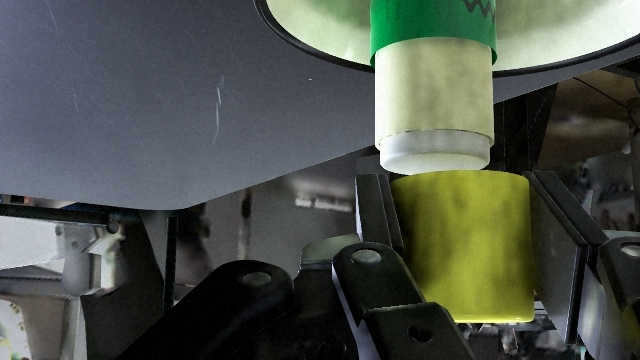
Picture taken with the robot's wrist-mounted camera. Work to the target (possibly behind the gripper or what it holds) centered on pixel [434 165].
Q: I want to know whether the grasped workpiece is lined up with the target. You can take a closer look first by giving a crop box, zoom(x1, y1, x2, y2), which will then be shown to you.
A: zoom(330, 100, 590, 360)
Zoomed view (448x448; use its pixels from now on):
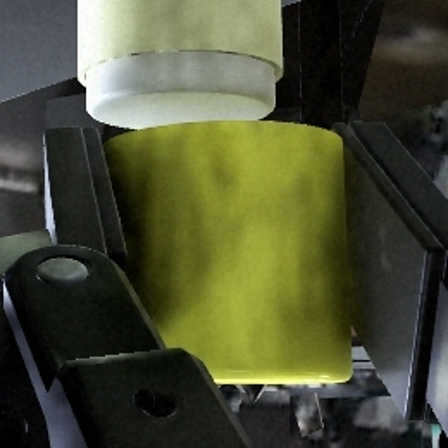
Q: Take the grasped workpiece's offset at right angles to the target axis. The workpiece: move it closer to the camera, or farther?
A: Farther
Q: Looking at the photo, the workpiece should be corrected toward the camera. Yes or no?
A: No
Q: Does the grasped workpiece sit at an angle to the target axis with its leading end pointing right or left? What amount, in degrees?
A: 1° left
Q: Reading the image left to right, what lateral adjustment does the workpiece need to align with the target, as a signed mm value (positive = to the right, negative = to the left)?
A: -5.1 mm
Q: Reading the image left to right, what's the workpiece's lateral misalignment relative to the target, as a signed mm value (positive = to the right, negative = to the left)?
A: +5.1 mm
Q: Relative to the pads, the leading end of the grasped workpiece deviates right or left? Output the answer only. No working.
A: right
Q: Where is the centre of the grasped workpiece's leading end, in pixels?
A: (220, 145)
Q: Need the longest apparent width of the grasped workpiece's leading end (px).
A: 240
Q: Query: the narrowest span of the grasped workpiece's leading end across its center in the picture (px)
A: 46
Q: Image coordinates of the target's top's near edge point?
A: (178, 90)
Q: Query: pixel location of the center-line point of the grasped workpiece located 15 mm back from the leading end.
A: (223, 262)
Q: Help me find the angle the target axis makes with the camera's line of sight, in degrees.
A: 77
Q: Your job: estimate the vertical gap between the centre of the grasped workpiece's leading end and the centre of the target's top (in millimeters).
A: 5.2
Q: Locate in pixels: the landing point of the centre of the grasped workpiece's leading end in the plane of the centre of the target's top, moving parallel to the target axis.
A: (219, 105)
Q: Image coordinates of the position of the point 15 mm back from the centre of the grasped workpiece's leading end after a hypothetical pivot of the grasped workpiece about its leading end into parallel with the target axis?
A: (222, 262)
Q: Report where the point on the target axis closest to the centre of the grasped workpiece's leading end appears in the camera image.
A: (180, 151)
